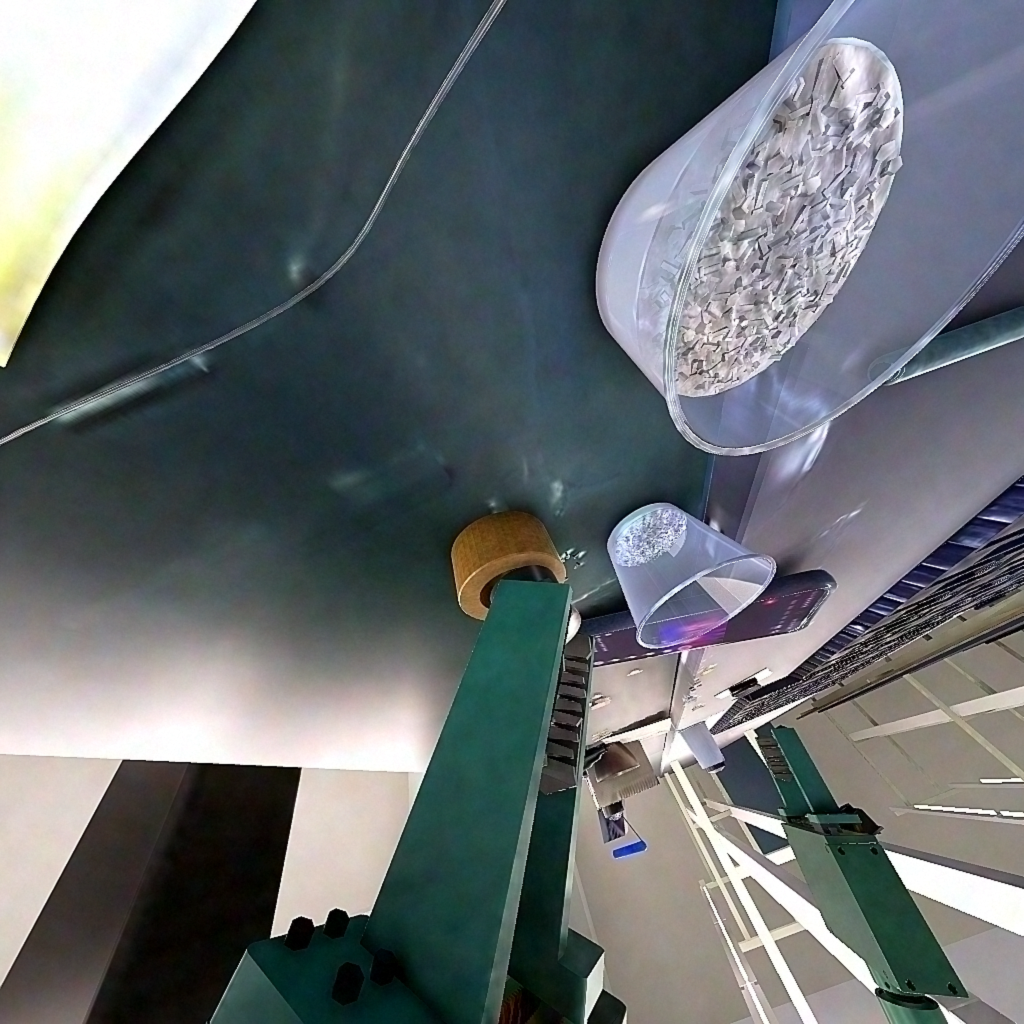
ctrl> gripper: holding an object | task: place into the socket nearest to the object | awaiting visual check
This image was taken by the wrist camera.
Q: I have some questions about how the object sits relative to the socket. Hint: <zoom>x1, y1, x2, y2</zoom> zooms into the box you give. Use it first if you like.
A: <zoom>450, 470, 620, 640</zoom>
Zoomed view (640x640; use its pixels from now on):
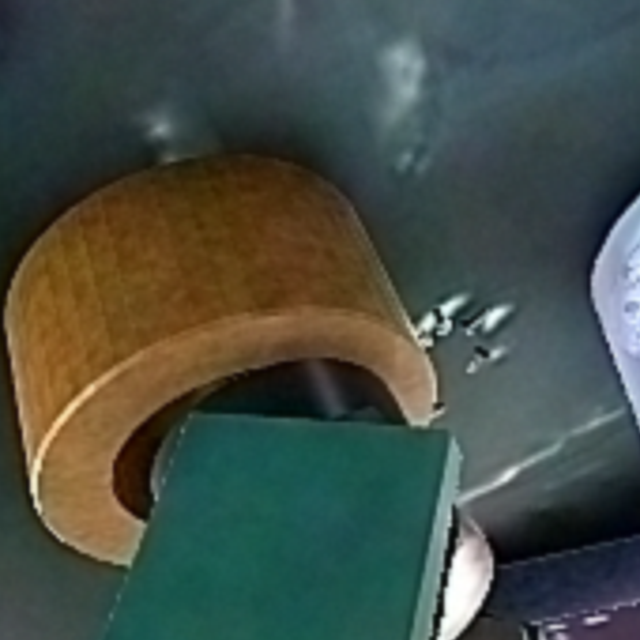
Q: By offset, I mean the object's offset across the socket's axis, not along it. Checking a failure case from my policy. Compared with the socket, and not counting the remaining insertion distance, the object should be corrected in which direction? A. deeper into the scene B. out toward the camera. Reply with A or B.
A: A
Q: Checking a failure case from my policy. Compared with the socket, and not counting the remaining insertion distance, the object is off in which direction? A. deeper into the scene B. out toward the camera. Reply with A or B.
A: B
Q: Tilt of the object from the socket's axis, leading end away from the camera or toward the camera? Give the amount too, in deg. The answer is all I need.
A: away, 5°
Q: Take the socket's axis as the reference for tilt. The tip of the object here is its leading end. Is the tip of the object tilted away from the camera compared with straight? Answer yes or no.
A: yes
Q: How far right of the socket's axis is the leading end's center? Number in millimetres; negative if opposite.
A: 3.6
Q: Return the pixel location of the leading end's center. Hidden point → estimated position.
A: (275, 446)
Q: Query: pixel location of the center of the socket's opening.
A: (242, 453)
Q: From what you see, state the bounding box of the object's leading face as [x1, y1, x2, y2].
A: [149, 351, 393, 531]
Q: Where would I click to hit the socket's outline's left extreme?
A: (115, 498)
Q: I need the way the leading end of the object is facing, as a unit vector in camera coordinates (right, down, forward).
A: [-0.29, -0.57, 0.77]
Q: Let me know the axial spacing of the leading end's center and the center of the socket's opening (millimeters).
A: 2.2 mm
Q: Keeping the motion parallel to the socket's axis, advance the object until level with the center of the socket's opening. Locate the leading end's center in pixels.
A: (269, 429)
